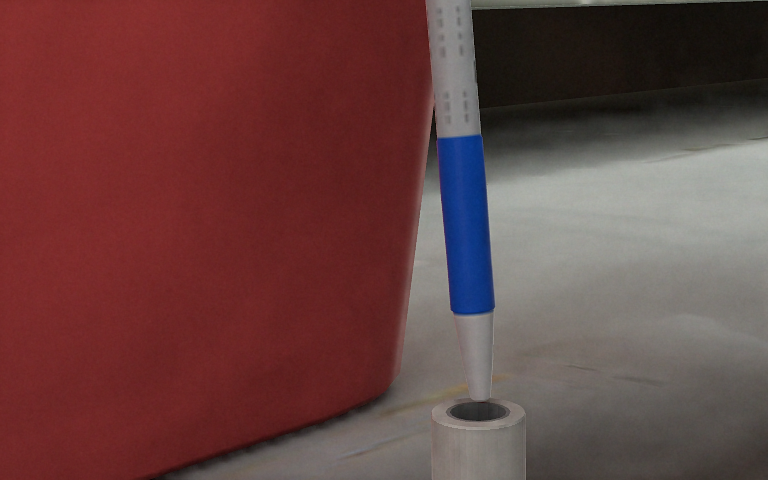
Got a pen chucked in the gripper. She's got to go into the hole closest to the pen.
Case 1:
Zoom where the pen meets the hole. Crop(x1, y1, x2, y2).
crop(400, 250, 630, 480)
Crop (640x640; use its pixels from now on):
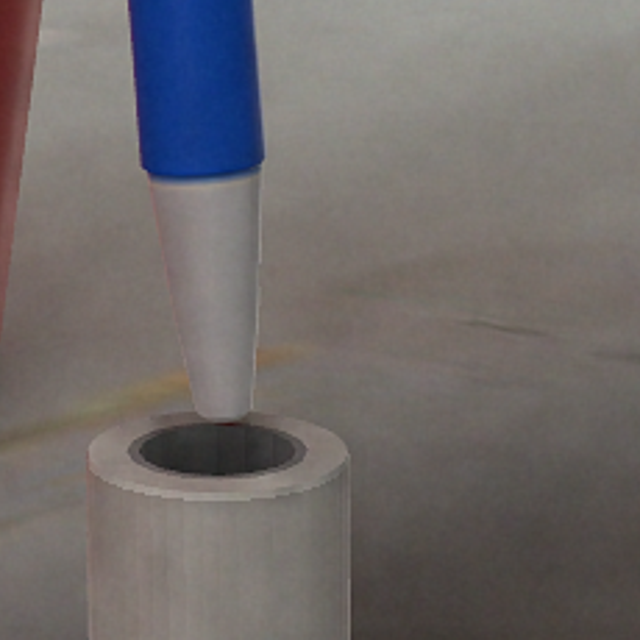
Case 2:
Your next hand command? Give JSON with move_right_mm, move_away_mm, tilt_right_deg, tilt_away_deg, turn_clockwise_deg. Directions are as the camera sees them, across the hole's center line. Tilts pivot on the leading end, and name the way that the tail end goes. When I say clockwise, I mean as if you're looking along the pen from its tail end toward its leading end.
{"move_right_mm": -0.7, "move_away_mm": 1.9, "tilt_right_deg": 4, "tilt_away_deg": -4, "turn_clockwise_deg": 0}
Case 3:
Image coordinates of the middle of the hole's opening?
(217, 450)
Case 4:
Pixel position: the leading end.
(224, 419)
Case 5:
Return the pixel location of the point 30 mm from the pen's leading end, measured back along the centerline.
(196, 56)
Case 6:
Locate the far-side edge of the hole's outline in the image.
(217, 425)
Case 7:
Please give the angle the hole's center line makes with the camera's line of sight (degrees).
72°
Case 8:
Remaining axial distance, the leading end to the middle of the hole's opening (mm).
3.3 mm
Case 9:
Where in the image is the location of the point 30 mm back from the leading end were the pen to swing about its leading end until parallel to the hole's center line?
(221, 60)
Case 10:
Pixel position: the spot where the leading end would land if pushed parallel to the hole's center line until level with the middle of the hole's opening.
(225, 457)
